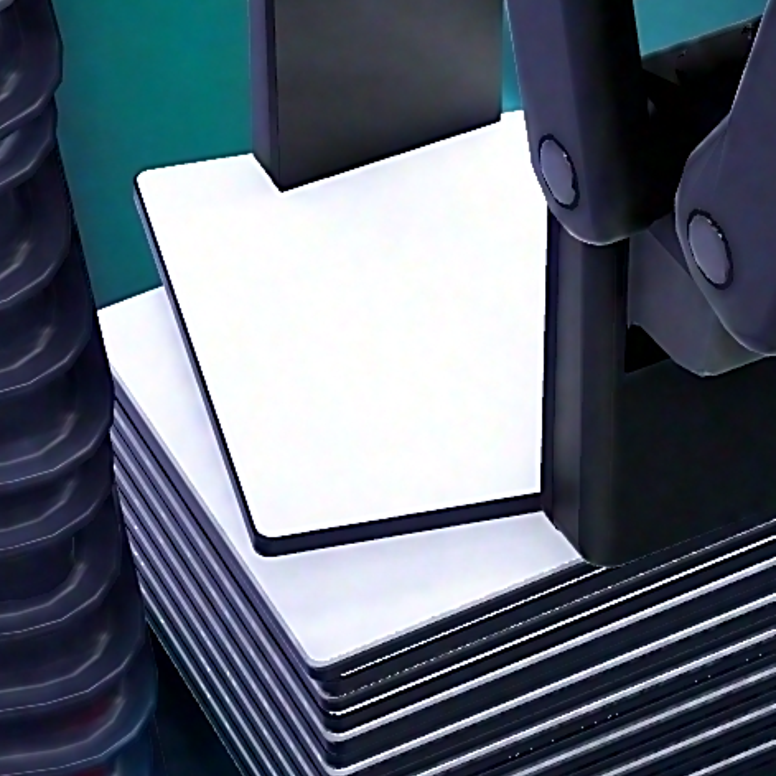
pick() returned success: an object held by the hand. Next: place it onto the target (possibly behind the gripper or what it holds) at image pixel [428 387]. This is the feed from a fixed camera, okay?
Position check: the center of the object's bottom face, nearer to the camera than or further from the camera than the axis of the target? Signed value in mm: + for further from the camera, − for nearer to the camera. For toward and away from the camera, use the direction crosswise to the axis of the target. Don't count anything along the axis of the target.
3
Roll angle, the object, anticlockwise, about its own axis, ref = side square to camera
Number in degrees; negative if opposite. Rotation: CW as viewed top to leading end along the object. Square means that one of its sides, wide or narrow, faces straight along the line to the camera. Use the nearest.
17
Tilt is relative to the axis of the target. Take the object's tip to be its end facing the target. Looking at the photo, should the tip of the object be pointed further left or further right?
It should be pointed further right.
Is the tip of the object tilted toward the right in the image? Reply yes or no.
no
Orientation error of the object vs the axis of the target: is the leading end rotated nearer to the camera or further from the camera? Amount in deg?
nearer, 1 degree
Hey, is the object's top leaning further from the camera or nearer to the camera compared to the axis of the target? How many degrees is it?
further, 1 degree
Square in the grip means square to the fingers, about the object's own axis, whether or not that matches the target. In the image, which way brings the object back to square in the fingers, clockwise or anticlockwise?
anticlockwise
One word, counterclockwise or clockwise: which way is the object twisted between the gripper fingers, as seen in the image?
clockwise
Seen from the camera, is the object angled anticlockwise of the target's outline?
No
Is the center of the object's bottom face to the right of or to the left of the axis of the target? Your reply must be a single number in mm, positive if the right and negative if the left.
2
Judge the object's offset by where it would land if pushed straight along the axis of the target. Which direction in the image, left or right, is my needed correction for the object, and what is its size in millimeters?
Left, 2 mm
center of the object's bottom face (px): [450, 323]
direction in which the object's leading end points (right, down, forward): [0.06, 0.77, 0.63]
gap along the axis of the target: 4 mm
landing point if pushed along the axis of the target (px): [453, 359]
